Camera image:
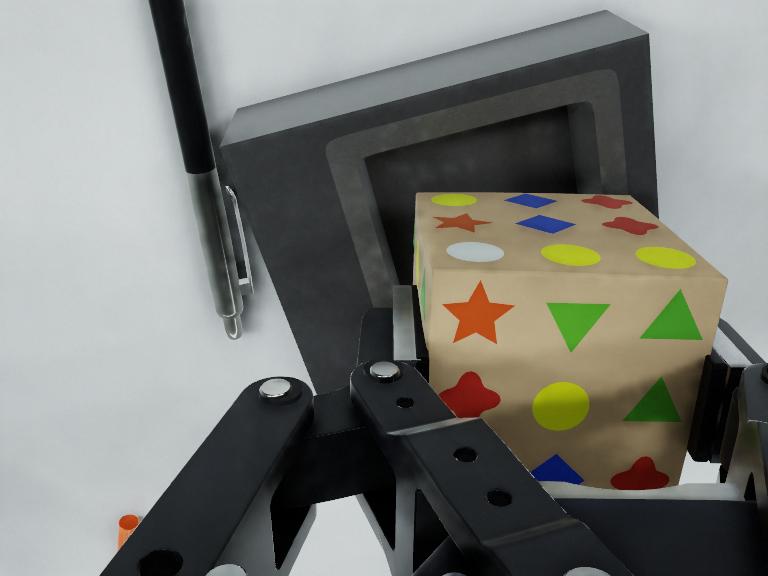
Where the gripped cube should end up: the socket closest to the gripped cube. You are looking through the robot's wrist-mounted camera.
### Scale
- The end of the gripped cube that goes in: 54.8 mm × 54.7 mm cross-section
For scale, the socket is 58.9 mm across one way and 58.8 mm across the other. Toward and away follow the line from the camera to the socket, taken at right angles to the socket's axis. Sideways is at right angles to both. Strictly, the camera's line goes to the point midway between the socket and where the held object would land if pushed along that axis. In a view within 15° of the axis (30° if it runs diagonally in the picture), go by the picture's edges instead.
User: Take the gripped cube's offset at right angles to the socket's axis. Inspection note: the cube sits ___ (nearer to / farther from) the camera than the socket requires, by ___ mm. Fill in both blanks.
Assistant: Farther from, 14.4 mm
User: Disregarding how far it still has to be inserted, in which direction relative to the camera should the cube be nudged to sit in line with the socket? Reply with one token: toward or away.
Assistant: toward
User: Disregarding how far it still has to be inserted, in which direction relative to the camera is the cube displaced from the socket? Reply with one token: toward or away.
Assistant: away
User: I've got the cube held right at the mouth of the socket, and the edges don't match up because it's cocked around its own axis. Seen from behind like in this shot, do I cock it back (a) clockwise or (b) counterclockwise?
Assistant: b
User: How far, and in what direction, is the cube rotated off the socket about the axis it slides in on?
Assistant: 15.1 degrees clockwise
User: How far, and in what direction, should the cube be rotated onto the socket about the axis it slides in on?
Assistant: 15.1 degrees counterclockwise
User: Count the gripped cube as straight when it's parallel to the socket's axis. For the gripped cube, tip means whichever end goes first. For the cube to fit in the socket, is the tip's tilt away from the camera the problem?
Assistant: Yes
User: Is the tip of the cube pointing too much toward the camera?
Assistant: No
